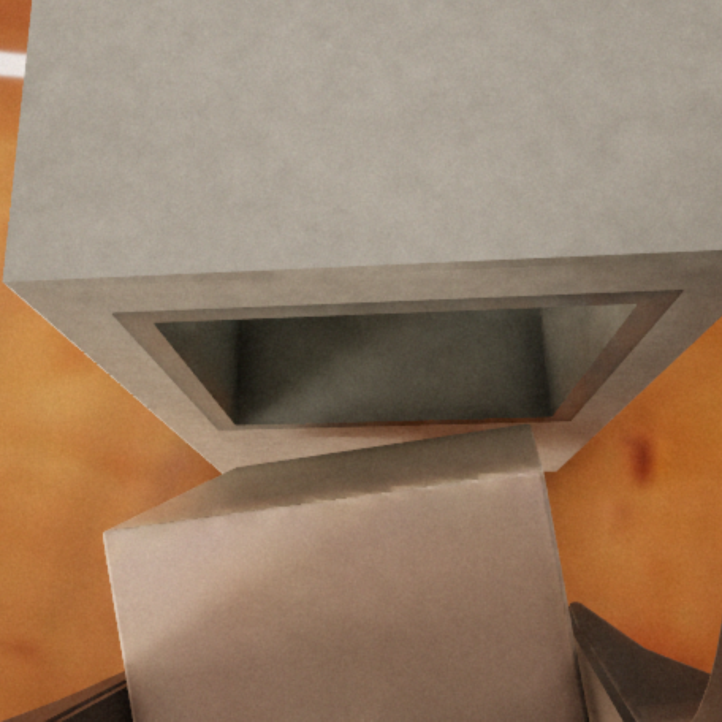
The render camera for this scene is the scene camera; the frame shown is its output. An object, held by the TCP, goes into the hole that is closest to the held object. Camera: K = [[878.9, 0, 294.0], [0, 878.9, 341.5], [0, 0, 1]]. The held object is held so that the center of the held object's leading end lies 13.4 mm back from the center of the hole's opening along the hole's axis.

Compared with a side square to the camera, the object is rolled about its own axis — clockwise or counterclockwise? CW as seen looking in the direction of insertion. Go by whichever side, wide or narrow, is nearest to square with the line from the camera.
counterclockwise
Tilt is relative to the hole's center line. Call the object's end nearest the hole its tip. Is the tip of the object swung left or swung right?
It's swung left.
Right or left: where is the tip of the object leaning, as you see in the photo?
left
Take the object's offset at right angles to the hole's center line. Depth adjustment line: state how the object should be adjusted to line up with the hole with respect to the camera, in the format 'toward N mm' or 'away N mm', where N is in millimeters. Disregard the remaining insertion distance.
toward 5.3 mm
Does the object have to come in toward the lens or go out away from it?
in
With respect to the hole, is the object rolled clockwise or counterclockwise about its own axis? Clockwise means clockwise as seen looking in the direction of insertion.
counterclockwise
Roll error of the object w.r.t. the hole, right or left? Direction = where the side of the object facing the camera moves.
left
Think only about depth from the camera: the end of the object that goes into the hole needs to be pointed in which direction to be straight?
Away from the camera
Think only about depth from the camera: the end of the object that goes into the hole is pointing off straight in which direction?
Toward the camera
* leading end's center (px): [349, 468]
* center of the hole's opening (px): [389, 378]
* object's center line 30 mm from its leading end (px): [382, 654]
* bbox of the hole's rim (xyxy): [152, 303, 637, 425]
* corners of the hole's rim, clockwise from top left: [152, 322], [637, 303], [551, 417], [235, 425]
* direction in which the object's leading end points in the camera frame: [-0.17, -0.98, 0.03]
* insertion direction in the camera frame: [0.00, -0.95, 0.31]
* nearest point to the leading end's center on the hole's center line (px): [392, 462]
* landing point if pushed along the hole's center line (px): [347, 388]
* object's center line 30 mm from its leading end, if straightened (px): [354, 667]
